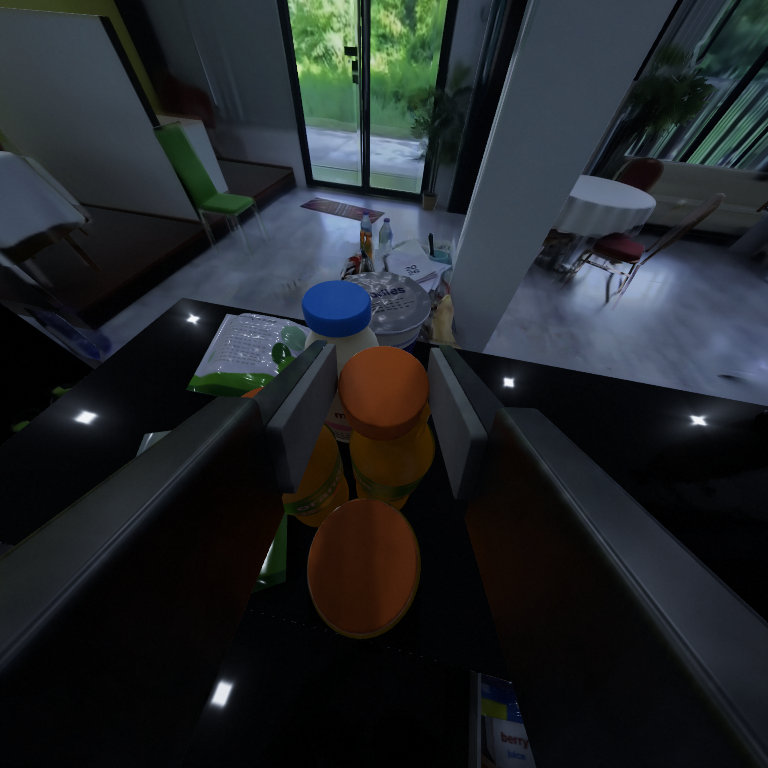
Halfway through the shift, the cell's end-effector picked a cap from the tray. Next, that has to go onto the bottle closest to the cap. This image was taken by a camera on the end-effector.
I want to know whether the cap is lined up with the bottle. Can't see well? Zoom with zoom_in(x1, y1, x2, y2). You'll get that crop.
zoom_in(290, 360, 450, 520)
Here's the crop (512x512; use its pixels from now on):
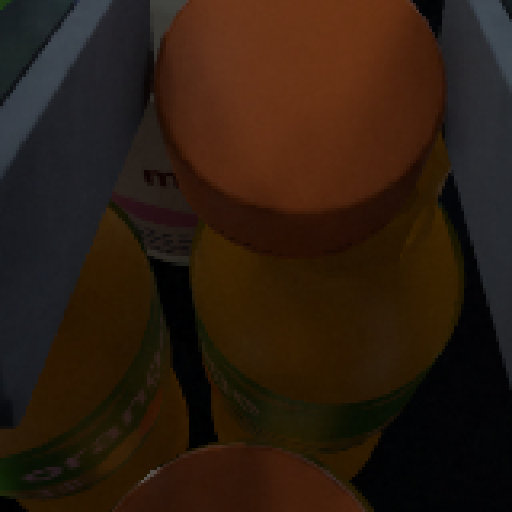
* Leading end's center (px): x=296, y=133
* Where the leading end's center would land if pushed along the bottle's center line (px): x=294, y=154
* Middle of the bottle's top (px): x=352, y=144
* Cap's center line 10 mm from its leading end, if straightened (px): x=301, y=88

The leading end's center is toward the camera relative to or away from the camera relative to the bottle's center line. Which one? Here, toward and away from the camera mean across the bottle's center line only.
Toward

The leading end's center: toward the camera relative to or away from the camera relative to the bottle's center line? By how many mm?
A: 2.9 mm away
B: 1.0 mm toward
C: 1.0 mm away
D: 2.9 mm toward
D

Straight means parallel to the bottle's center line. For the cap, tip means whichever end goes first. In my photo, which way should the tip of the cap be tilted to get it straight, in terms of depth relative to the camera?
Toward the camera

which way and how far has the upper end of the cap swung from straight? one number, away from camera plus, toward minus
-10°
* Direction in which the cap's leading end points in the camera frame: [-0.03, 0.44, 0.90]
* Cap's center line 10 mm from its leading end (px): x=298, y=101
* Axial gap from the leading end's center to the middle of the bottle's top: 5.1 mm
